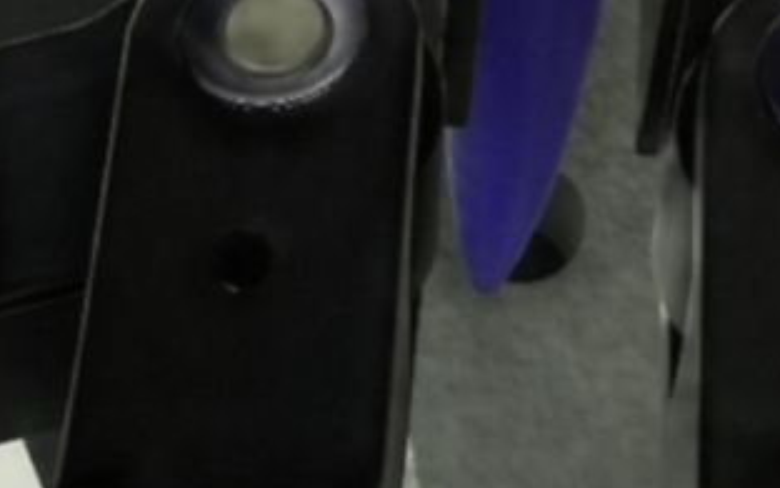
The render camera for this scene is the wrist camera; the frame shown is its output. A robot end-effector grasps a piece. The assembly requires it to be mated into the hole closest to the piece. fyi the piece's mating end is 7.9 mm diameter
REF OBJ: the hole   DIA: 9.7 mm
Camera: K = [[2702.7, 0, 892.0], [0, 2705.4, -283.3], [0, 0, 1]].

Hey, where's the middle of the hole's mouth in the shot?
x=521, y=220
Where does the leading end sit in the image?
x=486, y=279
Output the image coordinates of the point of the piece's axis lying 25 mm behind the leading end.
x=514, y=88
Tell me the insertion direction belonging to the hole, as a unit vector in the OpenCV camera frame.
[-0.17, 0.47, 0.87]
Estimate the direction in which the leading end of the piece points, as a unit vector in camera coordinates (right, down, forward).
[-0.18, 0.67, 0.72]
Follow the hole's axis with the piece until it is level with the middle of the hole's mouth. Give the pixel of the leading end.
x=484, y=291
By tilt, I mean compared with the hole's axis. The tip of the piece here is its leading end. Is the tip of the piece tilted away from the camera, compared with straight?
No
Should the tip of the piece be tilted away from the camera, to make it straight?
Yes
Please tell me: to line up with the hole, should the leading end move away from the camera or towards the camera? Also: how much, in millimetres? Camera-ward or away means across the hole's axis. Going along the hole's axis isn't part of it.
away, 5.8 mm
